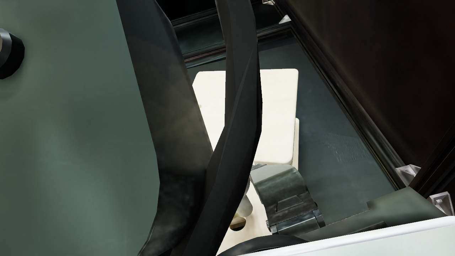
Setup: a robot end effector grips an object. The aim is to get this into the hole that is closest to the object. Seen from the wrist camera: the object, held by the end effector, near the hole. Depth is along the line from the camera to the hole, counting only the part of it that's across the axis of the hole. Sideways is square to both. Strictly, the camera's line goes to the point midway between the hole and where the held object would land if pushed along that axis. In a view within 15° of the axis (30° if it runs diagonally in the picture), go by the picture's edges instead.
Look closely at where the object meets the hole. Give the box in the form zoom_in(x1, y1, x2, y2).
zoom_in(220, 150, 320, 250)
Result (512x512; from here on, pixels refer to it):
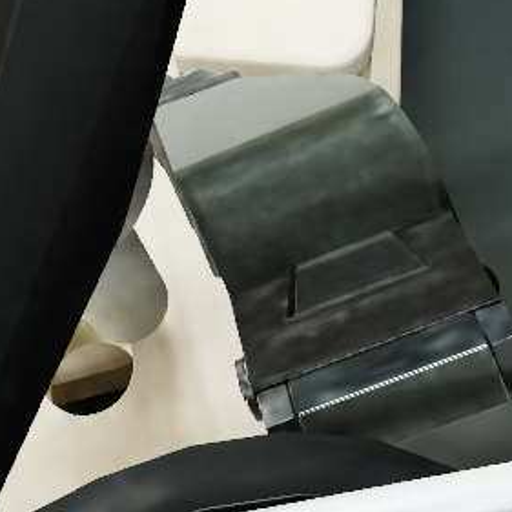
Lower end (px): (128, 303)
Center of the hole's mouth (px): (85, 365)
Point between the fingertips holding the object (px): (30, 149)
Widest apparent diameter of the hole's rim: 99 px
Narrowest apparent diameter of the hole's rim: 93 px
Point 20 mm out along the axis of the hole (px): (62, 321)
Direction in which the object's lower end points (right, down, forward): [0.33, 0.61, 0.72]
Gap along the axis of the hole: 11.0 mm
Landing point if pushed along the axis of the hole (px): (138, 327)
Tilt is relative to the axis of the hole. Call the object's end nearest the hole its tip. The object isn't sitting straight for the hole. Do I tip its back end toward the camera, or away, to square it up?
Toward
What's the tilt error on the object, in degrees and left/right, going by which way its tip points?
6° right
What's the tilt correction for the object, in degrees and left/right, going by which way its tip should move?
6° left
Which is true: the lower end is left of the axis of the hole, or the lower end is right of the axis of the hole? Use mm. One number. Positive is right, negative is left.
+10.9
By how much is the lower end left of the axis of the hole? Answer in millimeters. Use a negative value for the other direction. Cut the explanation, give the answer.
-10.9
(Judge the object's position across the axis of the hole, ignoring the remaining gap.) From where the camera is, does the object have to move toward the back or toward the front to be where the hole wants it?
front
